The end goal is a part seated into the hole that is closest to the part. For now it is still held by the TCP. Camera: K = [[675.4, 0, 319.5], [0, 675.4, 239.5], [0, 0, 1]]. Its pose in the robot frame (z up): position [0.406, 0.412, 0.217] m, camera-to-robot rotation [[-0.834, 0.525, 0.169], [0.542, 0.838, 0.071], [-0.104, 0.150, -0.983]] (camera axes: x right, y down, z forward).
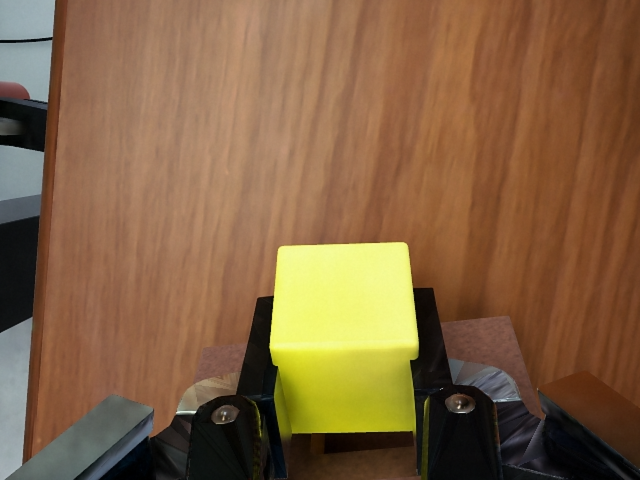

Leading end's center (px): (350, 378)
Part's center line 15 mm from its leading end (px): (347, 335)
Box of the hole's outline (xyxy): [308, 349, 446, 455]
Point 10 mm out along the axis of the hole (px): (369, 368)
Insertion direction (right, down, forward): [0.17, 0.85, 0.50]
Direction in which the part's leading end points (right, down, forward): [0.06, 0.76, 0.65]
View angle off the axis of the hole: 46°
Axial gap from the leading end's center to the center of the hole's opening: 13.1 mm
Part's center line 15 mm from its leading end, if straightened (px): (340, 328)
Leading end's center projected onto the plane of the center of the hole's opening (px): (357, 419)
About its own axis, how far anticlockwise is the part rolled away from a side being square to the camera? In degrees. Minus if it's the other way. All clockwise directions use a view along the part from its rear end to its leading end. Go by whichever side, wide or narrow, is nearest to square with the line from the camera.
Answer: -2
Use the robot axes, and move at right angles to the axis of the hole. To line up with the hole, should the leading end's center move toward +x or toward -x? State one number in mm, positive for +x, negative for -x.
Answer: -4.8
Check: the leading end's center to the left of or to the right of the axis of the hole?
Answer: Left
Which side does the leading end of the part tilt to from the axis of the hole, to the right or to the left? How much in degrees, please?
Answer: 5° left
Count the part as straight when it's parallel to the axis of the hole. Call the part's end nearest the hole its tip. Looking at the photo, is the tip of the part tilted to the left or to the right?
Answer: To the left.
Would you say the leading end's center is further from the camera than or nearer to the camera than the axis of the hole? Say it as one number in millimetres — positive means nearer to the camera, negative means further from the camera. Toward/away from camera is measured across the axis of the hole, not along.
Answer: 5.9
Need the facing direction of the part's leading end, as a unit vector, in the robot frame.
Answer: [0.45, 0.72, -0.53]
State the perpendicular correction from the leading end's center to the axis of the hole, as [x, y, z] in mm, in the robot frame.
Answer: [-4.8, -0.4, -5.9]
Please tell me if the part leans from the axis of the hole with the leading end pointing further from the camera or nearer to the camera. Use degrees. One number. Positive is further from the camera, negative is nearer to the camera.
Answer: 11
